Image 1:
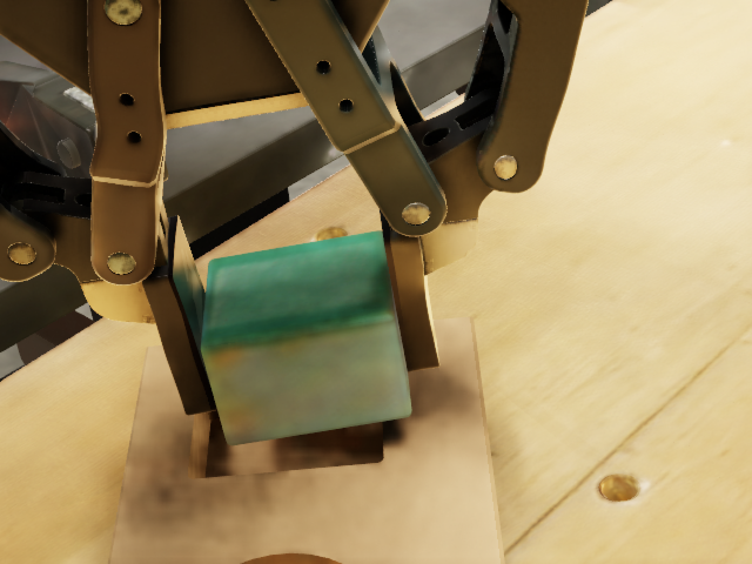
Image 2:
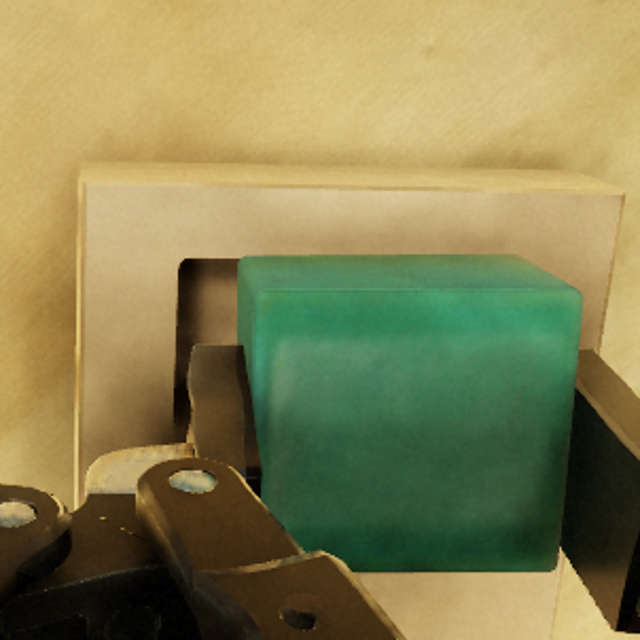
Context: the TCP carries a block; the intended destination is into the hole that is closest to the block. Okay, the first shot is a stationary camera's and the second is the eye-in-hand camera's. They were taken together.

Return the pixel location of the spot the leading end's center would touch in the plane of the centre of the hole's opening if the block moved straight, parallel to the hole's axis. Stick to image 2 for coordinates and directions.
[364, 371]
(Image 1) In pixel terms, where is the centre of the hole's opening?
[287, 412]
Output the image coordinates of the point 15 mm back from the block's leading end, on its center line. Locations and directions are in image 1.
[305, 327]
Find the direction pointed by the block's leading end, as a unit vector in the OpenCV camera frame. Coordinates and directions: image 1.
[0.17, 0.85, 0.50]
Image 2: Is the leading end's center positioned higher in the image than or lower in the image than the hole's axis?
higher
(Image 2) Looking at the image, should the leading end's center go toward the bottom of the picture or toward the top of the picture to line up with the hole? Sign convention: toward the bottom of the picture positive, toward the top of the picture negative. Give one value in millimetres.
3
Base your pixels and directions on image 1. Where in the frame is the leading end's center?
[318, 384]
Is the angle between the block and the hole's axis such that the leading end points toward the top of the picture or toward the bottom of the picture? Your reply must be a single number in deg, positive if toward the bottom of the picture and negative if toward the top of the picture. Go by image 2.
3
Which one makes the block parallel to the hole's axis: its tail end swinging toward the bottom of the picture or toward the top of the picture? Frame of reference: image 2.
down
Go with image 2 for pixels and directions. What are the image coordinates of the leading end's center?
[372, 381]
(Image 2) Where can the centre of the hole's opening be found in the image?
[313, 390]
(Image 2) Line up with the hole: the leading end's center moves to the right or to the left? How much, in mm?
8 mm left
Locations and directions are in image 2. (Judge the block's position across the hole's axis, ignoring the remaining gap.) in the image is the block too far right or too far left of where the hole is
too far right
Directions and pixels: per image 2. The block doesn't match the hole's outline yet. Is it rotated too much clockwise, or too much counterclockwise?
It's rotated too much counterclockwise.
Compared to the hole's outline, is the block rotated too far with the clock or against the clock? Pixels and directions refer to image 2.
against
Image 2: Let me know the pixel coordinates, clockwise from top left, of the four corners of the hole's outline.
[178, 257], [466, 261], [436, 510], [168, 511]
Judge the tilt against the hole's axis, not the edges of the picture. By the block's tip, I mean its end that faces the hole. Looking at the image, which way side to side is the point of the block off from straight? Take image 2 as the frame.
Right
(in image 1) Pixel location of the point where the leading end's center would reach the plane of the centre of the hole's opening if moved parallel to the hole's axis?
[321, 400]
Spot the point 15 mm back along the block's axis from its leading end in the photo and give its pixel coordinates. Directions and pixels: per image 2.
[394, 410]
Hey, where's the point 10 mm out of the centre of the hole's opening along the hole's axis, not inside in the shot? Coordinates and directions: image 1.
[281, 376]
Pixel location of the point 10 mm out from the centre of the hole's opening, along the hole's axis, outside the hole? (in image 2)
[328, 412]
